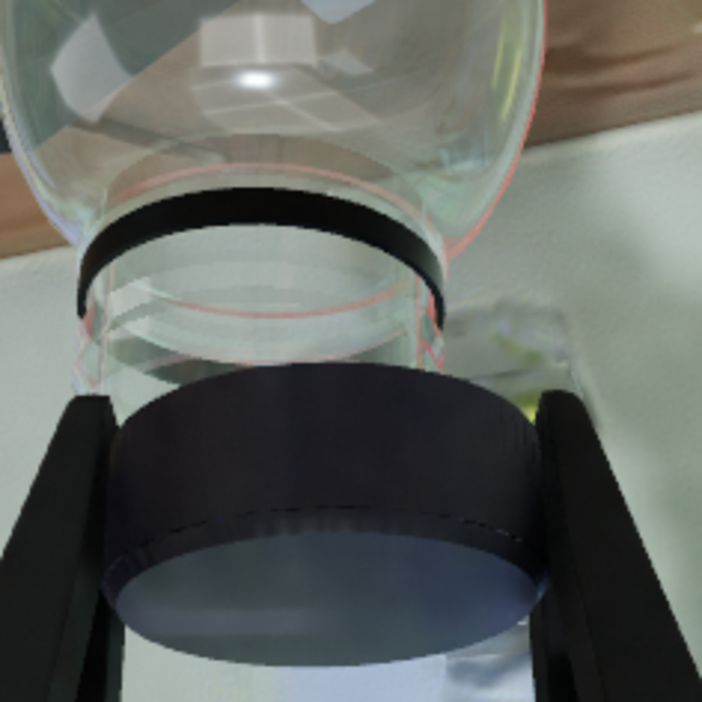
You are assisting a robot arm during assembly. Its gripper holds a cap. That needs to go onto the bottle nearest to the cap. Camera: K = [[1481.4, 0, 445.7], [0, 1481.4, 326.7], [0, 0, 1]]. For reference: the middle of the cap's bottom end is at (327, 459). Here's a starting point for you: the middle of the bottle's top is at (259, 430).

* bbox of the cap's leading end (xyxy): [109, 361, 540, 536]
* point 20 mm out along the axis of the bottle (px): (253, 620)
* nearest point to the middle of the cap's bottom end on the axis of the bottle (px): (256, 518)
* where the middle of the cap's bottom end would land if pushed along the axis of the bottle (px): (328, 365)

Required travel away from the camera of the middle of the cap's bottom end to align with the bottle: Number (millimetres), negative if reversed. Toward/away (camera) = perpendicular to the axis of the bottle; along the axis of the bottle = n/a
15
